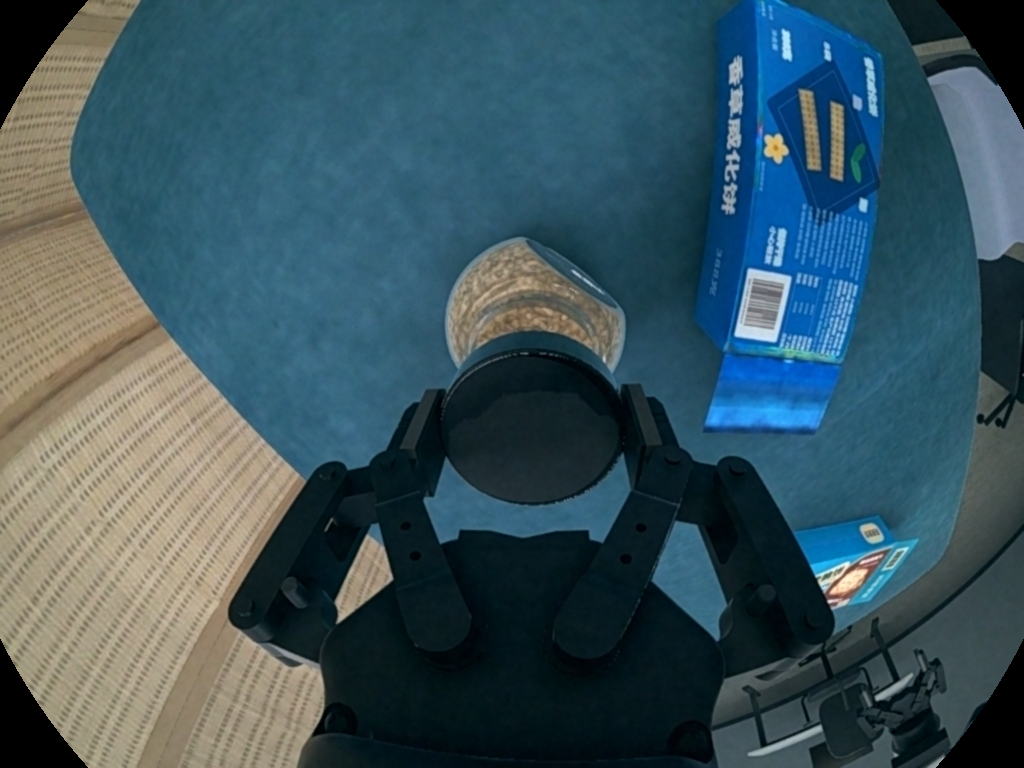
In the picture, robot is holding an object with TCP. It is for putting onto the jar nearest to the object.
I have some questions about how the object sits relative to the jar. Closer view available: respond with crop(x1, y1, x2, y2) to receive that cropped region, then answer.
crop(390, 230, 660, 500)
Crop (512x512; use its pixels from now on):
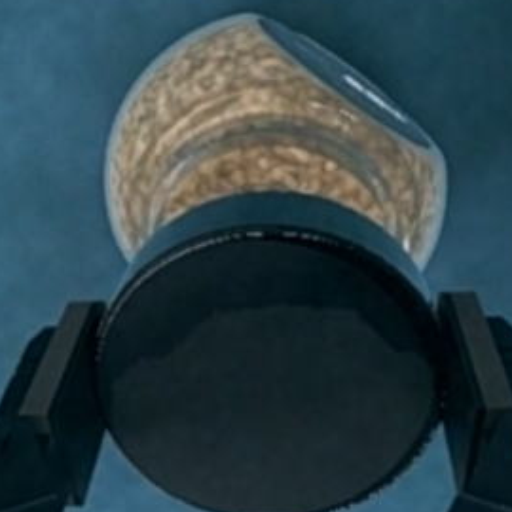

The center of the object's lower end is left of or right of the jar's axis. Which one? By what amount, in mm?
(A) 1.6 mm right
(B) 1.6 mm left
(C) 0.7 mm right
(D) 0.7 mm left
A

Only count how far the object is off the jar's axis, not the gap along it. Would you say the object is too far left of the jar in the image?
No

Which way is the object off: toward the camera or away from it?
Away from the camera, 7.1 mm.

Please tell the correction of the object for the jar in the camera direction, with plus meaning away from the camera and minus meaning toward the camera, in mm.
-7.1 mm
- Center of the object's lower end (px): (273, 343)
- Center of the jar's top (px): (270, 264)
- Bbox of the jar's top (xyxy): [138, 134, 405, 376]
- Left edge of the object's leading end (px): (112, 333)
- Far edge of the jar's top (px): (264, 377)
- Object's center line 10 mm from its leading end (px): (271, 370)
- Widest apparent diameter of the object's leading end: 323 px
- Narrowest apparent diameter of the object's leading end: 279 px
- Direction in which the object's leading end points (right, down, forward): [0.08, -0.45, 0.89]
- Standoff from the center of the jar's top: 22.4 mm
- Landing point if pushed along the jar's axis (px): (275, 292)
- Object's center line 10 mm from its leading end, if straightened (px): (271, 371)
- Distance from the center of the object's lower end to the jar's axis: 7.3 mm
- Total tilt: 1 degree
